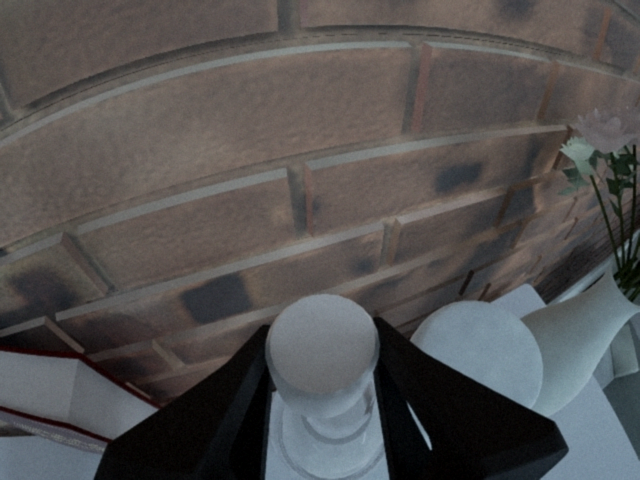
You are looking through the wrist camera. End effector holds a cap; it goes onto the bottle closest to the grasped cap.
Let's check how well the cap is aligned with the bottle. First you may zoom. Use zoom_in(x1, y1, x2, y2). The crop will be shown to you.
zoom_in(240, 290, 410, 460)
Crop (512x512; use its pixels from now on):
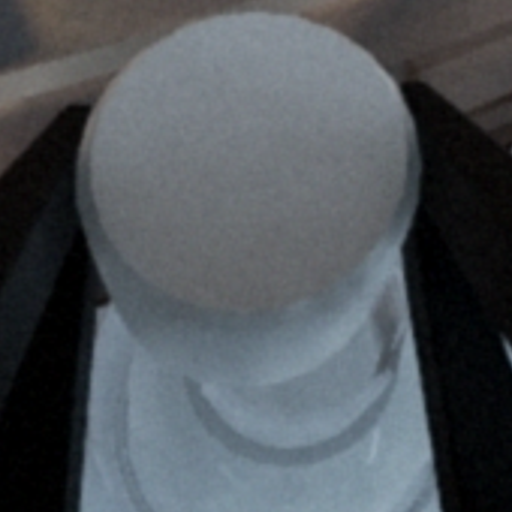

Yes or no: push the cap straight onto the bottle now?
No. Shift the cap 7.3 mm right and 4.3 mm closer to the camera. Then push it straight on.
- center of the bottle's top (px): (296, 318)
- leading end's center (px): (246, 245)
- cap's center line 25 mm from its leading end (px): (248, 171)
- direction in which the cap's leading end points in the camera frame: [0.00, 0.67, 0.74]
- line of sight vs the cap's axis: 18 degrees

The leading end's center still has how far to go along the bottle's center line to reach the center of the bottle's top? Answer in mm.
Unclear when looking along the axis: probably 9 to 24 mm. A side view would help.
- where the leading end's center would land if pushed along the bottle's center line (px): (247, 288)
